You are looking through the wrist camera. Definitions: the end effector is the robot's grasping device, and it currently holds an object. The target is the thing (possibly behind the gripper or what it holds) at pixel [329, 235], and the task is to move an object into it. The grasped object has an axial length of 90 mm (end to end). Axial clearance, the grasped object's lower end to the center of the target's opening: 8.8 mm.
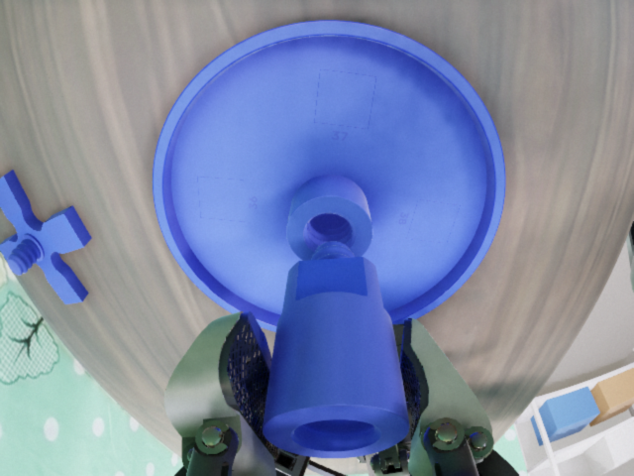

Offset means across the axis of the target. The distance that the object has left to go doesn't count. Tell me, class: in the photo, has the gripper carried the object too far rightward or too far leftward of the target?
It has carried it too far rightward.

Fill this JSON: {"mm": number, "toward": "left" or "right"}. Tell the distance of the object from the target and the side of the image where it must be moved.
{"mm": 1.5, "toward": "left"}

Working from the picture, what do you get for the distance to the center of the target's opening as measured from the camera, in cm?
16.2 cm

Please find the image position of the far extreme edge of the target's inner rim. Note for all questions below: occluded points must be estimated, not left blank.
(329, 256)

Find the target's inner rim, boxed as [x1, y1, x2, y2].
[304, 213, 355, 255]

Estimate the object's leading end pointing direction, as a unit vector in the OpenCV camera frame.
[0.02, -0.55, 0.84]

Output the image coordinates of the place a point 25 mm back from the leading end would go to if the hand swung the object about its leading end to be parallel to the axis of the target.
(333, 289)

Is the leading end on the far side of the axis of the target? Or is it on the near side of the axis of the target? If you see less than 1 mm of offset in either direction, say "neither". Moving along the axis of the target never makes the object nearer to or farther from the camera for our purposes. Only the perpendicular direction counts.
Far side

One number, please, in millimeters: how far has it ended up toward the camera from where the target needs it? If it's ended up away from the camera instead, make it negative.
-5.3 mm

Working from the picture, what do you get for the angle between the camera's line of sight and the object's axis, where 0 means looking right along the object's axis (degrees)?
36

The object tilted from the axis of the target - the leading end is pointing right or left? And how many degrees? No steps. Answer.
0°

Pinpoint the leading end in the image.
(333, 254)
